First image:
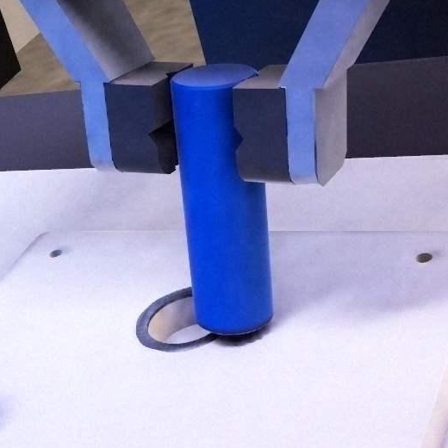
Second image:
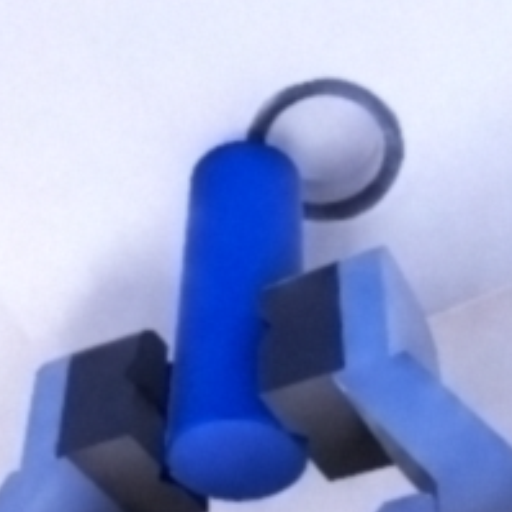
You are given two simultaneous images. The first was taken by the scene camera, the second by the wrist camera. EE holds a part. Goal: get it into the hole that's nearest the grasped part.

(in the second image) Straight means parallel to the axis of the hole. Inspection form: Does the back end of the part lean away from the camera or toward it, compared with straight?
The back end leans 11° away from the camera.
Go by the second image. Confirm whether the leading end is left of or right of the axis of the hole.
left
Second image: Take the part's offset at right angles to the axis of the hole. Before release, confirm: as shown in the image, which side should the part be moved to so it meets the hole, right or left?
Right
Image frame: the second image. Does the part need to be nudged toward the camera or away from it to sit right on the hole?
Toward it
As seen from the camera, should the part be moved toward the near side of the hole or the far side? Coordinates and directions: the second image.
near
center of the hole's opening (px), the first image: x=187, y=317
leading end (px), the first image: x=234, y=316
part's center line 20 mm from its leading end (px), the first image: x=226, y=224
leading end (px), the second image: x=245, y=183
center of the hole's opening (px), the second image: x=324, y=151
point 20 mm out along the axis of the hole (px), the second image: x=333, y=219
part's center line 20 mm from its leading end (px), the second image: x=242, y=279
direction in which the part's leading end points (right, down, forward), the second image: [0.07, -0.69, 0.72]
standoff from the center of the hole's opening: 1.9 mm
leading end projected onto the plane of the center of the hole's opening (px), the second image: x=245, y=177
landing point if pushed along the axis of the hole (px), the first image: x=236, y=324
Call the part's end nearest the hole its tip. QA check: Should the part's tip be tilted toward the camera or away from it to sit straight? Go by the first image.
The tip should be tilted 5° away from the camera.
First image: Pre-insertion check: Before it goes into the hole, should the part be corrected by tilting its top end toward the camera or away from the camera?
Its top end should be tilted 5° toward the camera.
